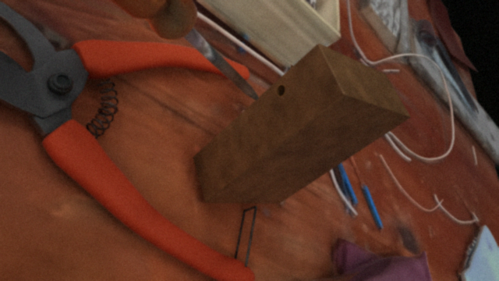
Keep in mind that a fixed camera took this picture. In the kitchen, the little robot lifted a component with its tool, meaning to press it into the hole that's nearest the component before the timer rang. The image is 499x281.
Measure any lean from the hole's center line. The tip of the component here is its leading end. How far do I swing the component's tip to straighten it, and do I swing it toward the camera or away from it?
19°, toward the camera
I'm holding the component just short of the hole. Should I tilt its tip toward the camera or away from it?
Toward the camera.
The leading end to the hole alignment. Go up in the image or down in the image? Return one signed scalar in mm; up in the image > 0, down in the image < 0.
6.2
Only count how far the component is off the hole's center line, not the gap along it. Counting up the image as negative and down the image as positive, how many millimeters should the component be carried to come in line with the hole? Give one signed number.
-6.2 mm
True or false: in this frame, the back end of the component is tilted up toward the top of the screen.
True
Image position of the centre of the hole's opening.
(280, 90)
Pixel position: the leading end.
(256, 97)
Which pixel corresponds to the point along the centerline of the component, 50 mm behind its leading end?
(202, 47)
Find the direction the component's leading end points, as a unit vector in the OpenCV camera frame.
[0.38, 0.25, 0.89]
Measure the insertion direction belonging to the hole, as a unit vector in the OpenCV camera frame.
[0.71, 0.11, 0.70]
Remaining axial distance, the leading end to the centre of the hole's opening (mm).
14.8 mm
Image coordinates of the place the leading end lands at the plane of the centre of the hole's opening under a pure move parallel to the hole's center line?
(278, 103)
